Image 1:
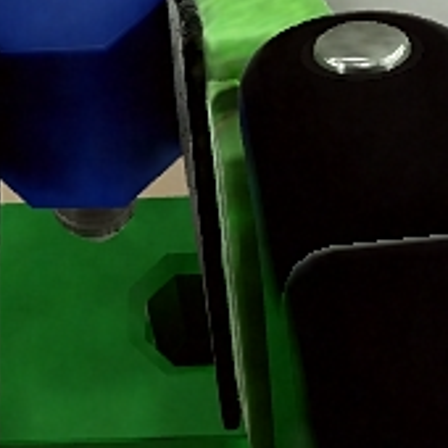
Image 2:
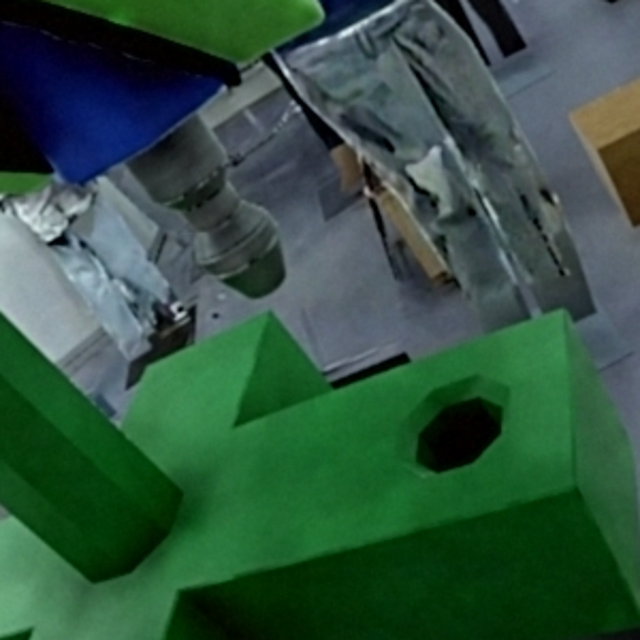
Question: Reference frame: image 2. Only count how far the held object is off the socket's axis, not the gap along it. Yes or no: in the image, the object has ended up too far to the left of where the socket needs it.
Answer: Yes
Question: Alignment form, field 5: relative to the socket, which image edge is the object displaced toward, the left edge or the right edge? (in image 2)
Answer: Left edge
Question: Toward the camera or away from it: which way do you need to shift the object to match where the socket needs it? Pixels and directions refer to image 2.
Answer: Toward
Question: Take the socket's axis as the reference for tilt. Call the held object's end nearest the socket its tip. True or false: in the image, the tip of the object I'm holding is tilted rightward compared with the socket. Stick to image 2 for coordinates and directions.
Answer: False
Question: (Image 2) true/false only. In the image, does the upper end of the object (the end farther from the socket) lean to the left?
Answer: false
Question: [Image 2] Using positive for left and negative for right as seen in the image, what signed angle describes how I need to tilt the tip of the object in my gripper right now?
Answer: -3°
